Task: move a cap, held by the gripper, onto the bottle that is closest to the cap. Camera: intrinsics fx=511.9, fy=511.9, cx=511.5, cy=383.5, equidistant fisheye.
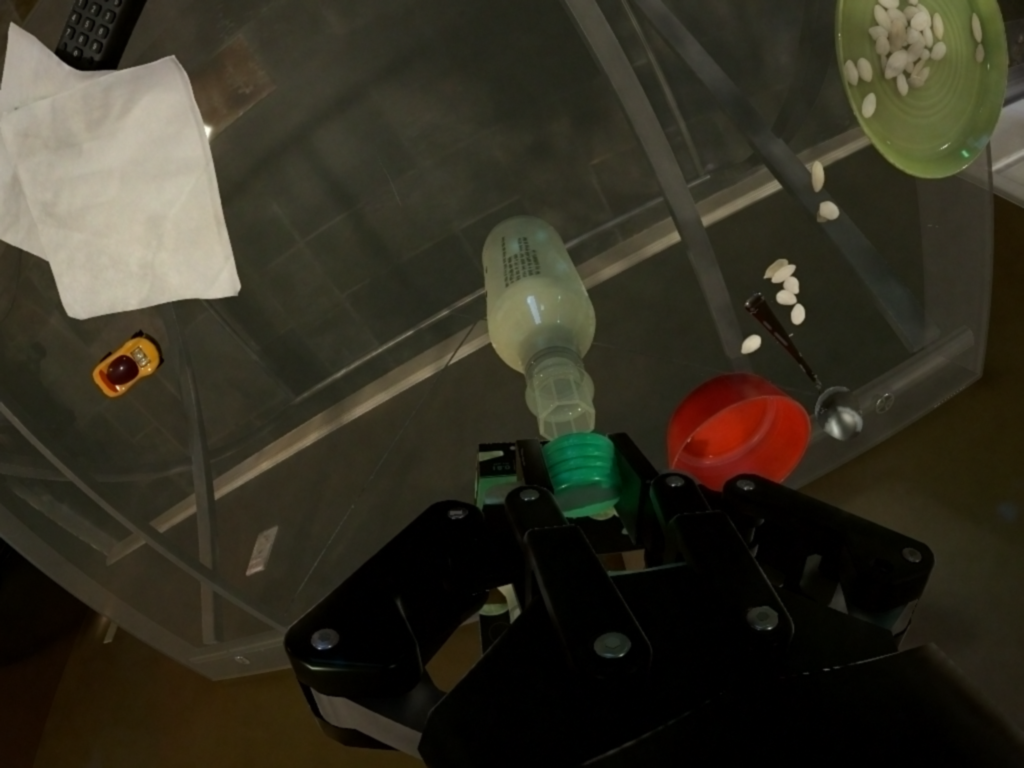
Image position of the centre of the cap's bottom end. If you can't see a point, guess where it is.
(575, 453)
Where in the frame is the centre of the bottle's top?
(567, 423)
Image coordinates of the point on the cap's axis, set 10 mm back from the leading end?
(580, 480)
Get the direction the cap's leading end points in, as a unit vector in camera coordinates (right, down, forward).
[-0.08, -0.77, 0.64]
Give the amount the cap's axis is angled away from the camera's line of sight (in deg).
59°
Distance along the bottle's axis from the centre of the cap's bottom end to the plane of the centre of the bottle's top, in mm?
12.6 mm
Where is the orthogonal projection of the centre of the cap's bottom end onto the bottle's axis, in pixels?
(573, 448)
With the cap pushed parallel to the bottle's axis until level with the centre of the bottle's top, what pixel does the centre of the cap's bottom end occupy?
(569, 428)
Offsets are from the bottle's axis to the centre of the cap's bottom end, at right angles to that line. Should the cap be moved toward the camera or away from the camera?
toward the camera
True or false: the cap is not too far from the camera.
False
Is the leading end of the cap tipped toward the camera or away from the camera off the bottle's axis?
Toward
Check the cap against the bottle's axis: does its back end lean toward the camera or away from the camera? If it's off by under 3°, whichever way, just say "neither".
Away
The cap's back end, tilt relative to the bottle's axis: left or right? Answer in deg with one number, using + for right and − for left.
-3
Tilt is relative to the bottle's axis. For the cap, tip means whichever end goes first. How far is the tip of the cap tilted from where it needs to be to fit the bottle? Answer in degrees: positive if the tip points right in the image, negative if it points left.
+3°
